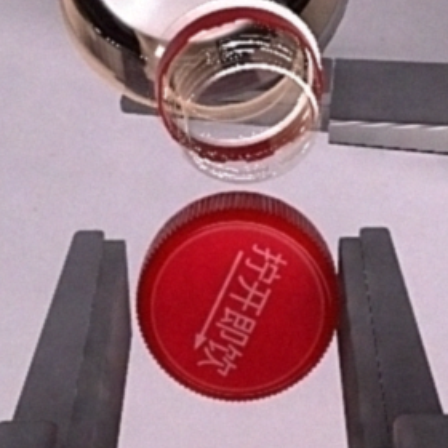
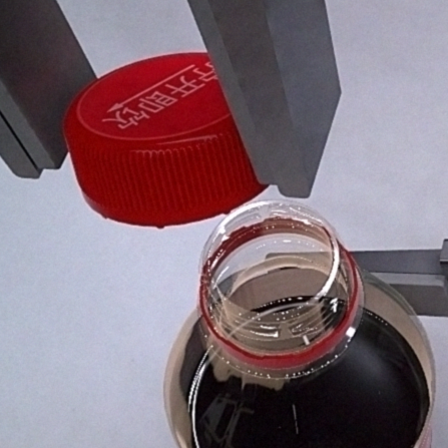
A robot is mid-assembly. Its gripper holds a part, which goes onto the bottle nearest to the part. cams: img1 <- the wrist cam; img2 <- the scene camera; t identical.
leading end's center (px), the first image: (239, 285)
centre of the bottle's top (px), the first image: (250, 125)
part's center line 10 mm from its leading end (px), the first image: (238, 304)
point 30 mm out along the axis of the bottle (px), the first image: (281, 226)
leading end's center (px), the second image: (184, 170)
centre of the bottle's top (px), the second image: (271, 257)
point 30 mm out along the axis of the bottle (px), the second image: (249, 164)
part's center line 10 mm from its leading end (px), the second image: (170, 110)
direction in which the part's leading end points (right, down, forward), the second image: [0.09, 0.80, 0.60]
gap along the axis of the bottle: 0.0355 m
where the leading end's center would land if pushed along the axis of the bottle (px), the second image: (221, 281)
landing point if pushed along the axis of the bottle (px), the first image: (208, 159)

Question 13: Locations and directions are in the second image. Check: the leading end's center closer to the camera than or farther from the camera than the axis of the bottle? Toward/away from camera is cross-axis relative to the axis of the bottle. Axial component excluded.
closer

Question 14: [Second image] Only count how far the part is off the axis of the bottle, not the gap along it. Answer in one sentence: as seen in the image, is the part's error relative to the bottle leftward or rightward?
Its error is leftward.

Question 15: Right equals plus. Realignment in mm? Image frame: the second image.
9.6 mm

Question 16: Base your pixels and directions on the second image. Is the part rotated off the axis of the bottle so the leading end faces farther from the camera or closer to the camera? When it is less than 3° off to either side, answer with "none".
closer

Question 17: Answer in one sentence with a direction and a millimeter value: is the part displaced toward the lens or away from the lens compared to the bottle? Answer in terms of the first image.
It is displaced 4.6 mm away from the lens.
